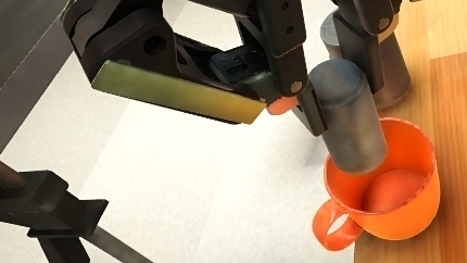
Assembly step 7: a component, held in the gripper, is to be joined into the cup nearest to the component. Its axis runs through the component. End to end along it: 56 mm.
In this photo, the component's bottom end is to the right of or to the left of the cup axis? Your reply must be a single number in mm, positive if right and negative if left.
-4.9
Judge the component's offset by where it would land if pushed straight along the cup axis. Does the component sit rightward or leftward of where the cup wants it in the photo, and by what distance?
Leftward, 4.9 mm
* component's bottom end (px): (359, 151)
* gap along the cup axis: 9.3 mm
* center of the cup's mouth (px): (376, 162)
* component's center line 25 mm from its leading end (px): (348, 121)
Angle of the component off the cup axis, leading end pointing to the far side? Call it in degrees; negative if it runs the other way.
5
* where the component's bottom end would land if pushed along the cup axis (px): (365, 161)
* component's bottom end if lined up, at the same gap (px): (370, 151)
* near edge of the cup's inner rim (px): (399, 204)
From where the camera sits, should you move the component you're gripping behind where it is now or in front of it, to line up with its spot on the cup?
In front
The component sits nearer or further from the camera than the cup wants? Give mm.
Further, 3.6 mm.
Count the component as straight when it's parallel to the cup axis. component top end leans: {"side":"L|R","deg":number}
{"side":"R","deg":5}
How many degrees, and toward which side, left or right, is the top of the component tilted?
5 degrees, right
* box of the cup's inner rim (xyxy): [326, 120, 431, 210]
